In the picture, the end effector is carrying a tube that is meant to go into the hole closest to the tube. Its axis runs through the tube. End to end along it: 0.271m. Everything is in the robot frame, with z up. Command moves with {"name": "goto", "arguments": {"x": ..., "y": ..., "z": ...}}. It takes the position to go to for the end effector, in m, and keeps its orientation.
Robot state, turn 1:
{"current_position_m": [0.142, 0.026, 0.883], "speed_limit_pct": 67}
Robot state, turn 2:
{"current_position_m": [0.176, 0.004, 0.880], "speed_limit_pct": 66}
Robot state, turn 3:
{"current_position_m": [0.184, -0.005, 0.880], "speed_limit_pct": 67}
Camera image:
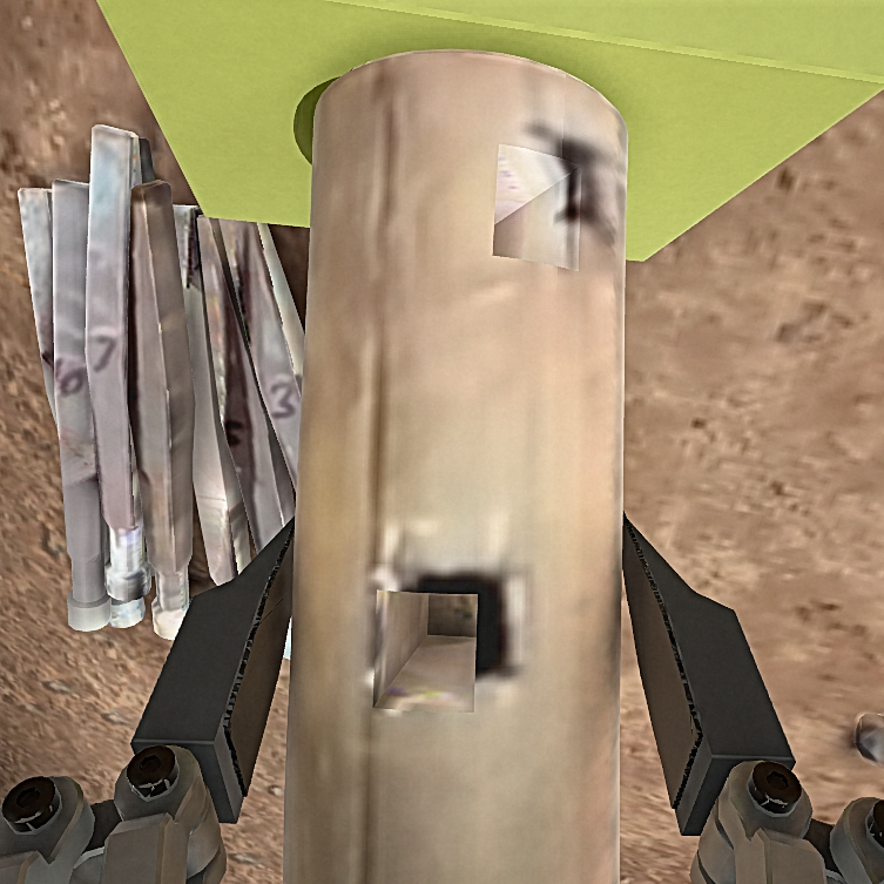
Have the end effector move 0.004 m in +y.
{"name": "goto", "arguments": {"x": 0.184, "y": -0.001, "z": 0.880}}
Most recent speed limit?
67%
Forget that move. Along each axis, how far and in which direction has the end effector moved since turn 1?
[0.042, -0.031, -0.003]
